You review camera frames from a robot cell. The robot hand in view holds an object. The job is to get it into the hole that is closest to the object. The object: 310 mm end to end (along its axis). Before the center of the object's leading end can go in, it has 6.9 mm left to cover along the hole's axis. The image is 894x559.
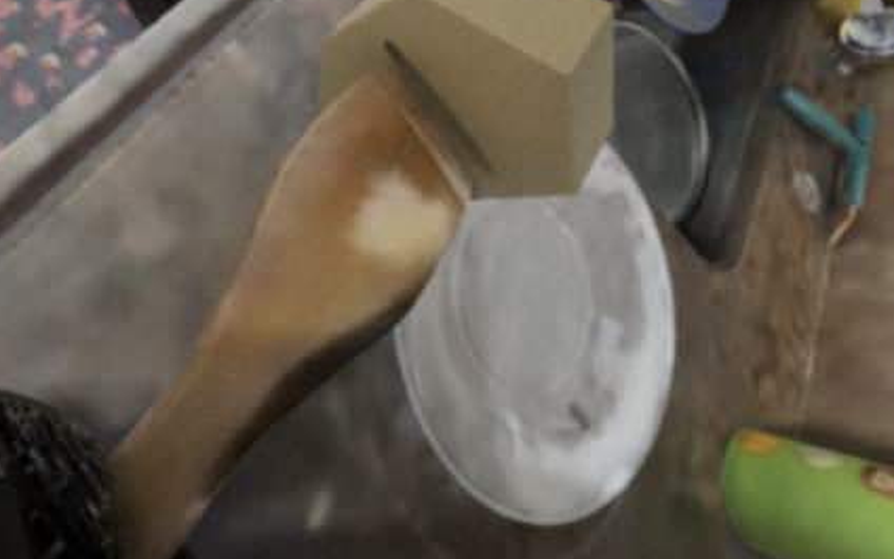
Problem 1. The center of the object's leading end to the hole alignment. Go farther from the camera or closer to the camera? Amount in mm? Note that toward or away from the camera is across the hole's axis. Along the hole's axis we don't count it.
closer, 1.8 mm
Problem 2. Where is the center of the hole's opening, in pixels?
(440, 110)
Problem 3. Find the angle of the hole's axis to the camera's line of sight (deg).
53.0°
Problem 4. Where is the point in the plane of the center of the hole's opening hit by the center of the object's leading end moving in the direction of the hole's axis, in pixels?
(437, 112)
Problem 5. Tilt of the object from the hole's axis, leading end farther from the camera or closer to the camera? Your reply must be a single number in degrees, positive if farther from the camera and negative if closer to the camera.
16.2
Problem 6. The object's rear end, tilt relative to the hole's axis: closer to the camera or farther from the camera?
closer
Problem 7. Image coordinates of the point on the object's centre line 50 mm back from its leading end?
(364, 210)
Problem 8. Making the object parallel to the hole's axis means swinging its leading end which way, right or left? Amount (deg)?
right, 0.6°
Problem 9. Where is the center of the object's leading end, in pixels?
(428, 124)
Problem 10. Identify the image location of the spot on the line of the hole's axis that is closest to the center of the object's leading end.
(430, 122)
